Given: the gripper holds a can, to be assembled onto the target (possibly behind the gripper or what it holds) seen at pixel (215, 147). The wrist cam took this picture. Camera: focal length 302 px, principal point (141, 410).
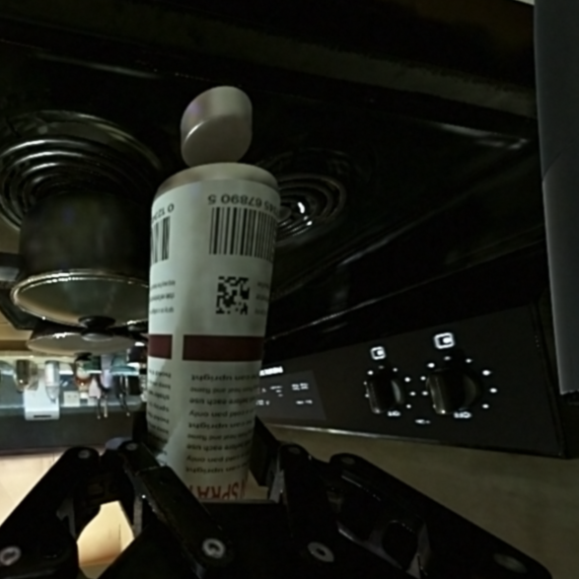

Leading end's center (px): (214, 193)
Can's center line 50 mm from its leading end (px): (205, 316)
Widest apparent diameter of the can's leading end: 124 px
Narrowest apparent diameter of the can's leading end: 54 px
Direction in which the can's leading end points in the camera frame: [0.02, -0.97, -0.24]
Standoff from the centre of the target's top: 8.0 mm
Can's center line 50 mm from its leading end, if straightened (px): (216, 311)
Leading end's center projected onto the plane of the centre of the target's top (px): (214, 174)
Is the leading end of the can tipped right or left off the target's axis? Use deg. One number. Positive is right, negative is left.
6
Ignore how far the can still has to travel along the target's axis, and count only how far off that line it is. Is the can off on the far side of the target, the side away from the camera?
Yes
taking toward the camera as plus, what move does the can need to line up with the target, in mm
+13.9 mm
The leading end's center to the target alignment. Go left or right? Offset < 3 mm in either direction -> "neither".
neither
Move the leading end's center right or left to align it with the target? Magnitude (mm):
Right, 0.9 mm
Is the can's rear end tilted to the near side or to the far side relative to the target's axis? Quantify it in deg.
Far side, 12°
